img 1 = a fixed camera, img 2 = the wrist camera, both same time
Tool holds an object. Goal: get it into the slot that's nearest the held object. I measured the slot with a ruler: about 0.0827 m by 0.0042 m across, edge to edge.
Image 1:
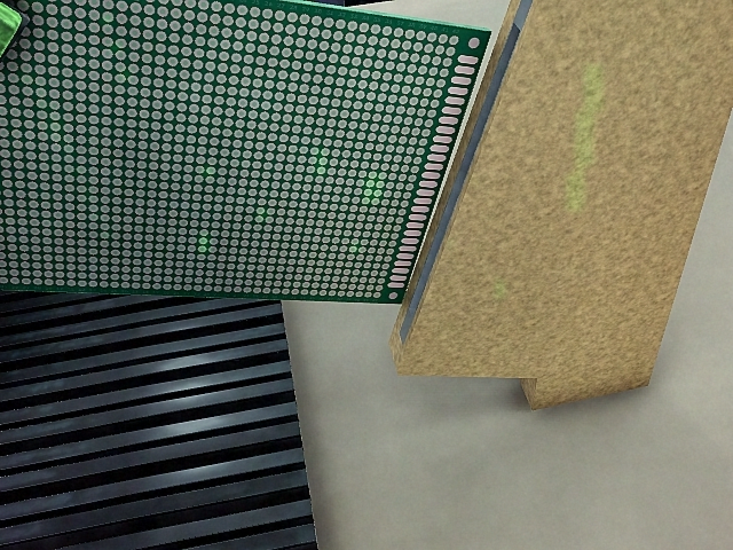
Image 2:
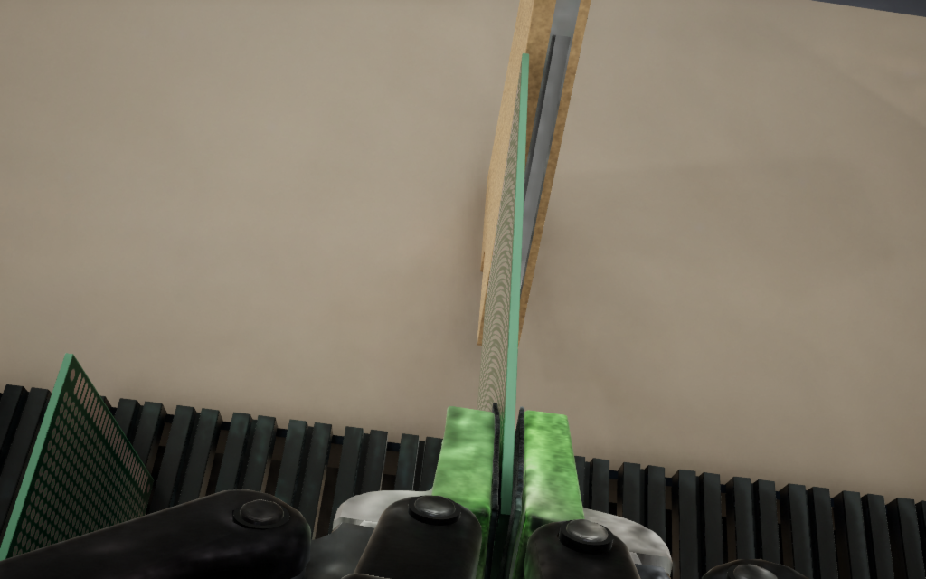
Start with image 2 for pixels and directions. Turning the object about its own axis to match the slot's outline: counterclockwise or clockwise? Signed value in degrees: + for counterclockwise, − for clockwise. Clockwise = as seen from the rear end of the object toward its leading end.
-1
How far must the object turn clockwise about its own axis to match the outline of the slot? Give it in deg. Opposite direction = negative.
1
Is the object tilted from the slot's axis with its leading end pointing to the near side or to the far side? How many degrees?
1° to the near side
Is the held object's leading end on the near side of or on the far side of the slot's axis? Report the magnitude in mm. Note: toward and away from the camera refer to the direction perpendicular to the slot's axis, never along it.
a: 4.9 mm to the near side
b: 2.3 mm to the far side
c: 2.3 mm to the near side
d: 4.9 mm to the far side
b
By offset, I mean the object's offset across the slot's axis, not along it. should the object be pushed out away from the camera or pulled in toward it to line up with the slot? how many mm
pulled in toward the camera, 2.3 mm
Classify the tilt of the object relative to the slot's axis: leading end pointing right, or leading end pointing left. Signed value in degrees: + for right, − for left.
0
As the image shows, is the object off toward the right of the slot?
No
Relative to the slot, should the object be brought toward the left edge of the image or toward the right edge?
It should be brought toward the right edge.
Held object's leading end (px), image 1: (440, 183)
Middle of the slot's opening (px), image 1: (456, 189)
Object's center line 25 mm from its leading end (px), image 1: (343, 175)
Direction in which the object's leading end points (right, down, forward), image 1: [0.96, 0.04, 0.29]
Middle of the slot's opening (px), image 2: (533, 184)
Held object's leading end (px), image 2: (504, 193)
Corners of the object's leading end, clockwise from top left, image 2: (522, 53), (529, 53), (490, 305), (485, 304)
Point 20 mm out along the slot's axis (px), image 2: (531, 235)
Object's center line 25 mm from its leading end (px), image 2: (500, 259)
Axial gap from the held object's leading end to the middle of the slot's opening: 1.4 mm
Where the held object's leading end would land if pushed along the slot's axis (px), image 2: (504, 190)
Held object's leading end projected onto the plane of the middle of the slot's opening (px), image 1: (445, 184)
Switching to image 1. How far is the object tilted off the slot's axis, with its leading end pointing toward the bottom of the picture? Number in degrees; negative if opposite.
-1
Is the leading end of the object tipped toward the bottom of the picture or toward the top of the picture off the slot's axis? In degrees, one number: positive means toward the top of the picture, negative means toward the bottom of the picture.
1
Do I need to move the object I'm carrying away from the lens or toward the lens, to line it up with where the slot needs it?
I need to move it toward the lens.
